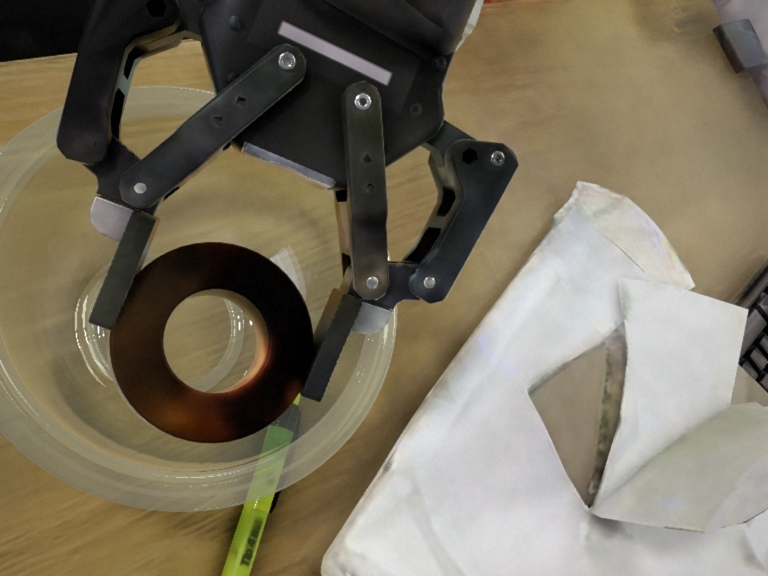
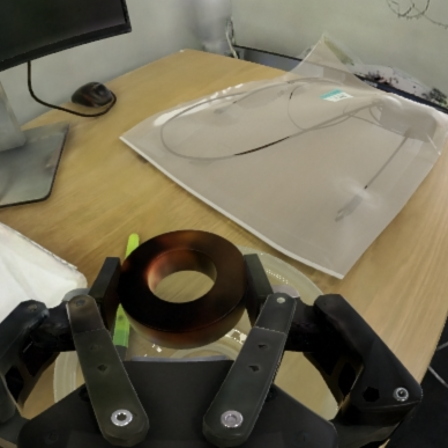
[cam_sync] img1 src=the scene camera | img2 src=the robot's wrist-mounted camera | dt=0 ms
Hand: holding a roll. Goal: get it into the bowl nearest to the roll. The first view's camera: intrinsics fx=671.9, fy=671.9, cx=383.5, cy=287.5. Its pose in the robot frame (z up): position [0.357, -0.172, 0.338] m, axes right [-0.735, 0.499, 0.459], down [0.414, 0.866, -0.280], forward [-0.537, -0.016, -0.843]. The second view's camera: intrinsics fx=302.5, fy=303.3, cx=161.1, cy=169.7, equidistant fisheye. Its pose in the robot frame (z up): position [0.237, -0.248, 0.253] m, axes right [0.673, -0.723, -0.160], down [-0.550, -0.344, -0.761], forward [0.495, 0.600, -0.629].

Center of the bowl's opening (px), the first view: x=202, y=278
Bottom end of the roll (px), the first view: x=207, y=343
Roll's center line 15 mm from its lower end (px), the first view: x=216, y=341
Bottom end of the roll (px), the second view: x=185, y=295
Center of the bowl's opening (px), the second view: x=202, y=366
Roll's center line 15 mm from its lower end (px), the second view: x=182, y=278
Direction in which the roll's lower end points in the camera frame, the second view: [0.15, 0.85, 0.50]
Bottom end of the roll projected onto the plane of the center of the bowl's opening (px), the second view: x=189, y=315
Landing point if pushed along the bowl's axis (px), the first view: x=189, y=359
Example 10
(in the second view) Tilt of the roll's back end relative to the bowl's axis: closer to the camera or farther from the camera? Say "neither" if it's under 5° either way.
Farther
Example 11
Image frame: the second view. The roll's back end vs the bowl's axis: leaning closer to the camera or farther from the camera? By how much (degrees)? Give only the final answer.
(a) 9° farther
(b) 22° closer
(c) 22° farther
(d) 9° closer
a
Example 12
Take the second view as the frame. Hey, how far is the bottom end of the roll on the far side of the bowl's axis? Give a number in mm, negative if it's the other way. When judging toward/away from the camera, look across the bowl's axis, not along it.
33.7
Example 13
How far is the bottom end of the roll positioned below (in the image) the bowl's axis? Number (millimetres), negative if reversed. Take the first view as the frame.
33.7
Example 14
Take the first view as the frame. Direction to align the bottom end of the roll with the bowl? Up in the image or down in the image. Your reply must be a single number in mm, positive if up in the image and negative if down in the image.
33.7
